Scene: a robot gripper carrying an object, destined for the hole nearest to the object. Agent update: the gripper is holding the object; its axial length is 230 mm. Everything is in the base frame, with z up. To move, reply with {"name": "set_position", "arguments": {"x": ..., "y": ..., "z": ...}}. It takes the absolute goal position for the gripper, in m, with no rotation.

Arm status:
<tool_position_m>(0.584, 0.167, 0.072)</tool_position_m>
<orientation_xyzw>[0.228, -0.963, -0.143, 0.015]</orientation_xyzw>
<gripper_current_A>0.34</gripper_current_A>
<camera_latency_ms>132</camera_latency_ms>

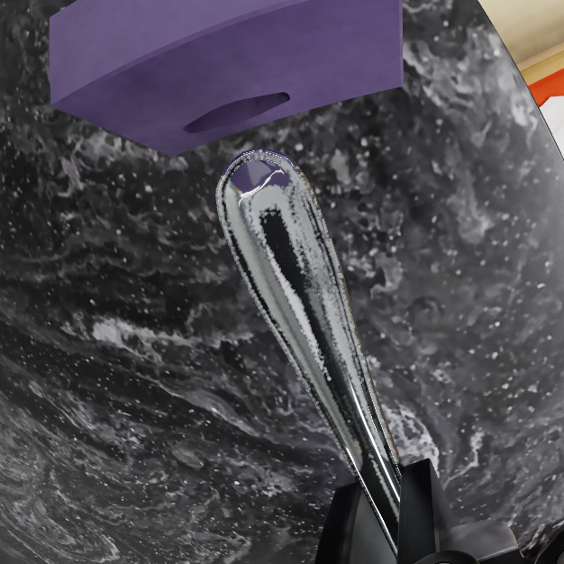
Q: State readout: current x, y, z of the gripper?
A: (0.584, 0.167, 0.072)
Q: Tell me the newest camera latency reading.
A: 132 ms
